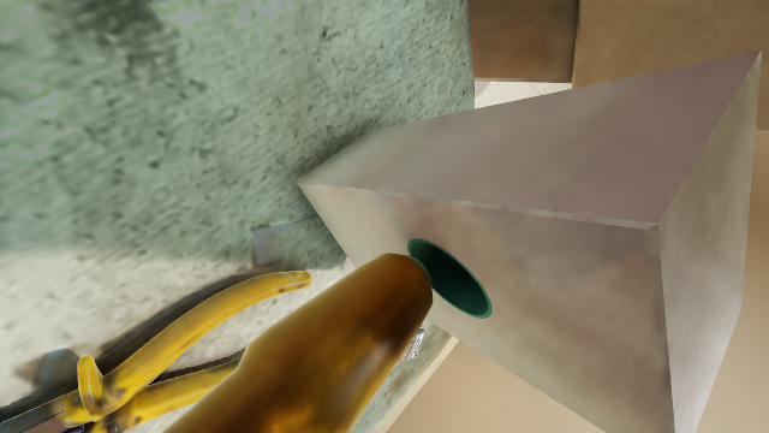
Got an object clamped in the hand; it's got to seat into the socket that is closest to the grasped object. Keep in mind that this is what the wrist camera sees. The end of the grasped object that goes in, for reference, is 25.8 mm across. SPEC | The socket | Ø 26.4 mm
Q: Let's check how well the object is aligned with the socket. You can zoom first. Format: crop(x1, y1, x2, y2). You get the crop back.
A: crop(140, 43, 530, 433)
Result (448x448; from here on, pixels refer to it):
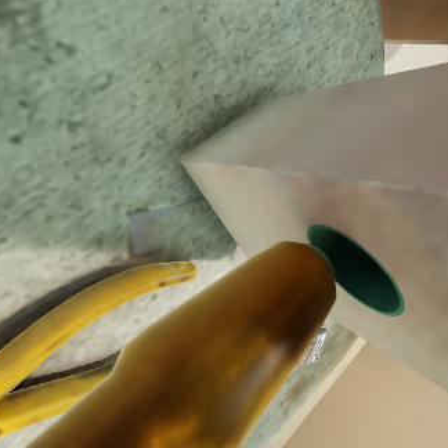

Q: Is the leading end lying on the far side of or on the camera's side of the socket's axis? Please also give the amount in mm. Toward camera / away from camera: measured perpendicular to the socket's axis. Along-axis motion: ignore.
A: camera's side, 0.5 mm

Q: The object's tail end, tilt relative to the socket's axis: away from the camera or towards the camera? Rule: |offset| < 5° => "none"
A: towards

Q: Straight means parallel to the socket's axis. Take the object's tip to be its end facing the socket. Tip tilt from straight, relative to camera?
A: 12° away from the camera.

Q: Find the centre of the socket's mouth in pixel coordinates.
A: (351, 270)

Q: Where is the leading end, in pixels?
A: (316, 261)

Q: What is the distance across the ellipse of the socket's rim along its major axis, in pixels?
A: 116 px

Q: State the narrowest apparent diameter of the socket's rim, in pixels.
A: 41 px

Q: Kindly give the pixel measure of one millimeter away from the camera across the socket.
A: 1.5

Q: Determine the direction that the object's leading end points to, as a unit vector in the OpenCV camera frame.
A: [0.67, -0.50, 0.55]

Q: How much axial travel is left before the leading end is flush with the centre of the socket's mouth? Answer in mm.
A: 4.7 mm

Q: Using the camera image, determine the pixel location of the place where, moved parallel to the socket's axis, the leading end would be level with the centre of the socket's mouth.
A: (328, 248)

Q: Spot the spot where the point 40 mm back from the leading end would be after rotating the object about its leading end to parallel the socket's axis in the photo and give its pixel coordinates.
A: (180, 398)

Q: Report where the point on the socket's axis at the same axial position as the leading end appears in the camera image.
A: (338, 284)
